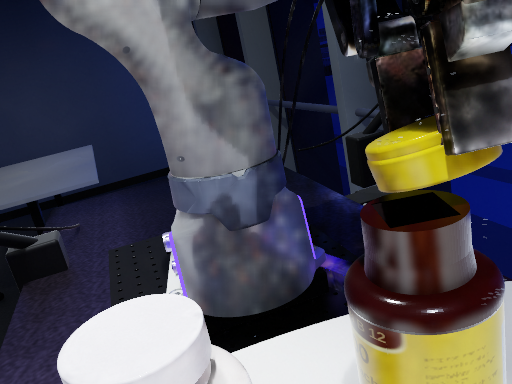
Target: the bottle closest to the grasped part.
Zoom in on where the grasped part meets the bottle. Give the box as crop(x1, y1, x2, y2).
crop(262, 50, 512, 300)
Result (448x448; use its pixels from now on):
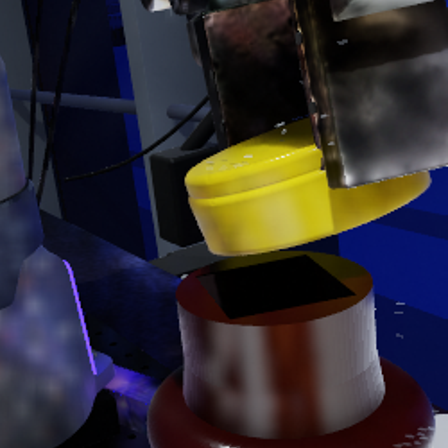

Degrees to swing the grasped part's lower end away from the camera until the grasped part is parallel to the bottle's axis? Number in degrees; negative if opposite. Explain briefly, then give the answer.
If it were straight, the grasped part would be seen about 71° from end-on
It's seen about 77° from end-on
Its back end leans 77 - 71 = 6° farther from the camera, so its lower end points closer to the camera
So: +6

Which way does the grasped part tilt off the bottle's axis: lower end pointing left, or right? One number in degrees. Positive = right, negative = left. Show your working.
Lower end at (313, 213)
10 mm back along its center line: (296, 162)
If it were straight, that would be at (309, 160)
The difference has a component of 13.6 px left
At about 5.87 px/mm, that's 13.6 / 5.87 = 2.3 mm
Its back end leans asin(2.3 / 10) = 13° that way, so its lower end points right
So: +13

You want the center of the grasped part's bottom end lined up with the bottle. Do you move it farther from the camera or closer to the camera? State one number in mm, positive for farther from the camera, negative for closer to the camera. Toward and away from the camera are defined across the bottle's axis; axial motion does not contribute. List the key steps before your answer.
Lower end at (313, 213), bottle at (270, 284)
Gap along the axis ≈ 7.5 mm
Pushed straight on, it lands at (316, 250)
Its miss has a component of 30.8 px farther from the camera
Scale that way ≈ 2.08 px/mm
Offset = 30.8 / 2.08 = 14.8 mm
So: -14.8
